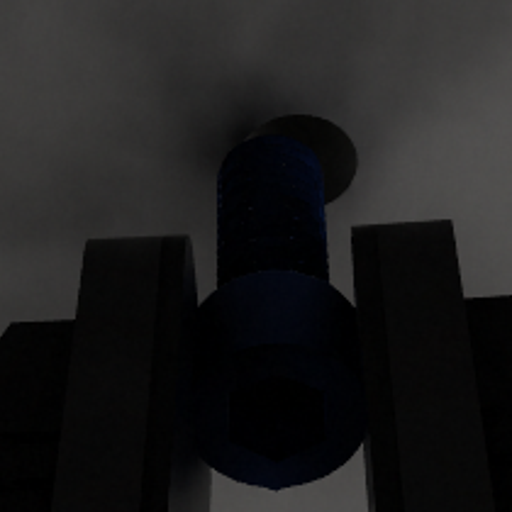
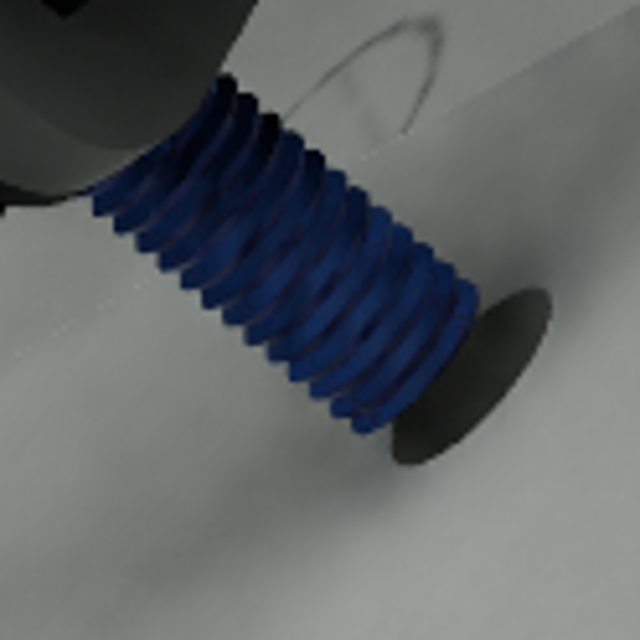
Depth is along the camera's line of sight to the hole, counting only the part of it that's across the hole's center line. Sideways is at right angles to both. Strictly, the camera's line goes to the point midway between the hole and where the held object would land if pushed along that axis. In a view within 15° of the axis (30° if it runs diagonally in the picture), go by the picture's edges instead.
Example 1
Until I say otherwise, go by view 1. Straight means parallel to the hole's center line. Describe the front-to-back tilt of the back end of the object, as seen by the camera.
Leaning toward the camera
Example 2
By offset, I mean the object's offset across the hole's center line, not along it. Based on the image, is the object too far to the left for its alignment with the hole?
Yes
